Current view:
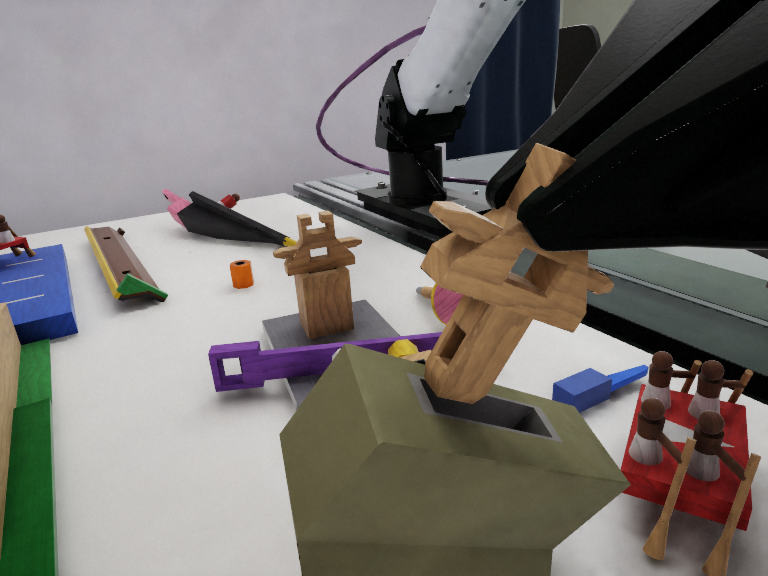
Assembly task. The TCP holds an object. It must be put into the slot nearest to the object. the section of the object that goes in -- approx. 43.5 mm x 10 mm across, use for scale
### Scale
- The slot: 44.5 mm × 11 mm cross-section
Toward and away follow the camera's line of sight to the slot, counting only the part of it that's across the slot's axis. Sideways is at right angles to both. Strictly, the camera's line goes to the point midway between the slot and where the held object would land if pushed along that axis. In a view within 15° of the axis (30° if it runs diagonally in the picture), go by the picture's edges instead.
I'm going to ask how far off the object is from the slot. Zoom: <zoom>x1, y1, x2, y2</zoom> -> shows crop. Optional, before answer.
<zoom>200, 80, 670, 550</zoom>
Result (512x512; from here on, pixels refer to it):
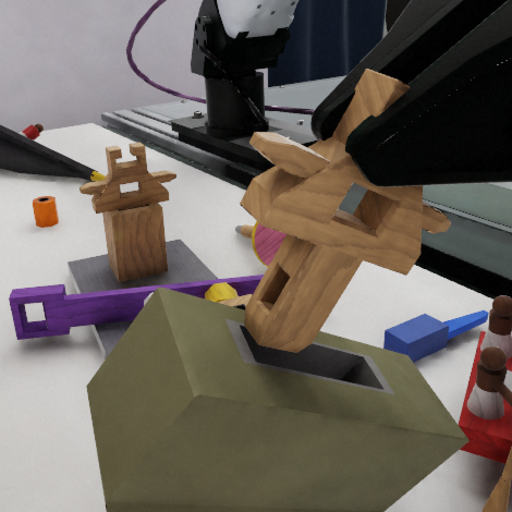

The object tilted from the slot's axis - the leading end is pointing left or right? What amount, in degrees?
10 degrees right

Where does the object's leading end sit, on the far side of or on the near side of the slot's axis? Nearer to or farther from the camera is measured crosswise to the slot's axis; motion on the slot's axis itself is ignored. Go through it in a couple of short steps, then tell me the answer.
Leading end at (270, 339), slot at (315, 359)
Gap along the axis ≈ 2.2 mm
Pushed straight in, it lands at (264, 346)
Its miss has a component of 25.6 px to the near side
Scale that way ≈ 1.95 px/mm
Offset = 25.6 / 1.95 = 13.1 mm
Answer: near side

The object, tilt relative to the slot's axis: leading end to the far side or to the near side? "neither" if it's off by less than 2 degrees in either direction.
near side

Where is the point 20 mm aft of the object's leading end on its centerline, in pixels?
(313, 265)

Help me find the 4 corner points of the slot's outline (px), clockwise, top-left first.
(238, 324), (363, 356), (384, 389), (255, 362)

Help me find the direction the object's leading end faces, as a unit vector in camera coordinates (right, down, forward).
[-0.44, 0.86, 0.27]
